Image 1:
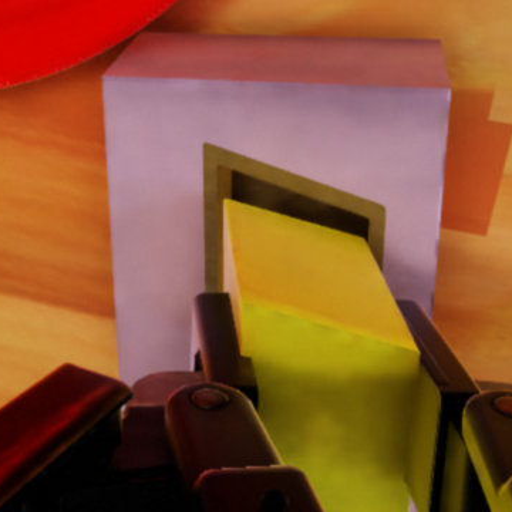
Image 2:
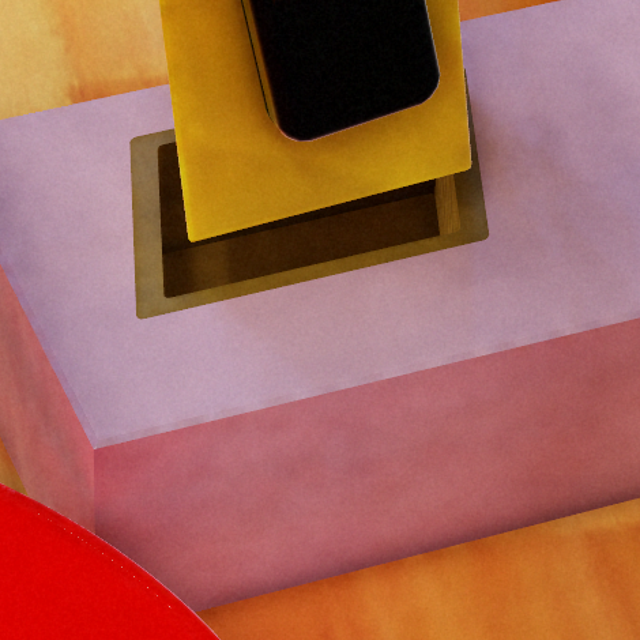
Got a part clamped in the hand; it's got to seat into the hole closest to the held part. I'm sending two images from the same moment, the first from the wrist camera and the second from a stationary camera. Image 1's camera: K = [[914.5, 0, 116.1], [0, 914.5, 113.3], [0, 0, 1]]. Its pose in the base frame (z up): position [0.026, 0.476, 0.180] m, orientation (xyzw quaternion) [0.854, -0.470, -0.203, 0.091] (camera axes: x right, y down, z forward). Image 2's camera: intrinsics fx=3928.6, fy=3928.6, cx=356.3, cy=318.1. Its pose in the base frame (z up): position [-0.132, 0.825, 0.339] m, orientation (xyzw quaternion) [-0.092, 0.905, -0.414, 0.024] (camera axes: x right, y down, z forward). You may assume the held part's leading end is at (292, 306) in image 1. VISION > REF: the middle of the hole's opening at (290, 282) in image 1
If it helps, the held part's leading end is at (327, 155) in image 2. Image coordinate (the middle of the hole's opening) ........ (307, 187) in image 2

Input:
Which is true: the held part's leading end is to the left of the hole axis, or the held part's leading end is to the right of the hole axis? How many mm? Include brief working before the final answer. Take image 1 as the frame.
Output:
Leading end at (292, 306), hole at (290, 282)
Gap along the axis ≈ 4.0 mm
Pushed straight in, it lands at (294, 295)
Its miss has a component of 5.4 px right
Scale that way ≈ 5.11 px/mm
Offset = 5.4 / 5.11 = 1.1 mm
=> right, 1.1 mm

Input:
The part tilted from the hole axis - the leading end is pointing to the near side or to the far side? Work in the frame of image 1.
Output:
far side

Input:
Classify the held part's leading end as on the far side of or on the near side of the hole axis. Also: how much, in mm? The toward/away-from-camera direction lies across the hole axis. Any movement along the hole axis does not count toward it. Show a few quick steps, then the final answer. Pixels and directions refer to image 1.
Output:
Image 1: leading end at (292, 306), hole at (290, 282)
Image 2: leading end at (327, 155), hole at (307, 187)
Let g be the gap along the axis, d the offset away from image 1's camera, and s the offset to the right in image 1
s ≈ 1.1 mm
In image 1 it looks 4.5 mm out along the axis: 0.51 g + 0.86 d = 4.5
In image 2 it looks 4.2 mm out along the axis: 0.78 g + 0.16 d + 0.61 s = 4.2
Solving: g = 3.9 mm, d = 2.9 mm
=> far side, 2.9 mm

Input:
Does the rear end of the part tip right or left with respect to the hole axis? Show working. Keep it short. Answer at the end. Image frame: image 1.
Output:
Leading end at (292, 306)
30 mm back along its center line: (317, 398)
If it were straight, that would be at (276, 402)
The difference has a component of 39.7 px right
At about 6.18 px/mm, that's 39.7 / 6.18 = 6.4 mm
Its rear end leans asin(6.4 / 30) = 12° that way, so its leading end points left
=> right
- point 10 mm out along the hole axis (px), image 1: (286, 309)
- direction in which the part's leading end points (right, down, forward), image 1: [0.04, -0.31, 0.95]
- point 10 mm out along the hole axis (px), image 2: (309, 127)
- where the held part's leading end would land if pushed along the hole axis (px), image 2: (326, 179)
